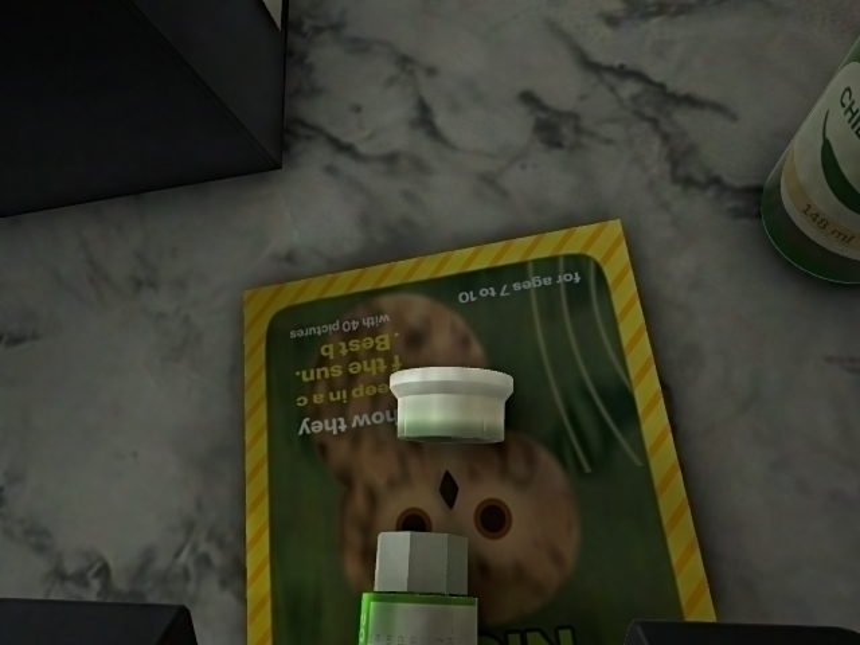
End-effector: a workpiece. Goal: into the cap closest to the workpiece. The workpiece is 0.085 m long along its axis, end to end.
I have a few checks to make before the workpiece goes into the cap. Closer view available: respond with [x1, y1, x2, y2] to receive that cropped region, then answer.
[290, 325, 610, 645]
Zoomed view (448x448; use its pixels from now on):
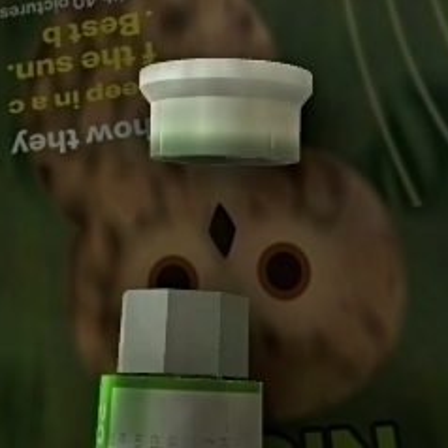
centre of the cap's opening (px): (224, 160)
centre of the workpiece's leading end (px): (185, 295)
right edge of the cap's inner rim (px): (290, 162)
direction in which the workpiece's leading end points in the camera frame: [0.04, -0.90, 0.44]
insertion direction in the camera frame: [0.03, -0.97, 0.26]
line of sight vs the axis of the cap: 87°
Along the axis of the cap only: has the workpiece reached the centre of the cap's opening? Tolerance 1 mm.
no
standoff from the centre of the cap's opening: 24.8 mm
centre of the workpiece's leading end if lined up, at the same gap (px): (221, 297)
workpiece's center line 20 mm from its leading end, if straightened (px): (181, 414)
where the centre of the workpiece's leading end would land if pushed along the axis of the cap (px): (189, 159)
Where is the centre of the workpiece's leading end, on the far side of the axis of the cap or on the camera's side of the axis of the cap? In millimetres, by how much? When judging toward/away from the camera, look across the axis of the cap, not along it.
Can't tell exactly from this view: probably between 9.0 mm to the camera's side and 14.0 mm to the far side. A closer look or another angle would help.
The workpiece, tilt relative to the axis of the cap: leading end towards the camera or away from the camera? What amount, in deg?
away, 11°
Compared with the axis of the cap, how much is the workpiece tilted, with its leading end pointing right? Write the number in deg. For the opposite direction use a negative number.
1
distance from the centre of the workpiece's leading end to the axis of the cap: 6.8 mm
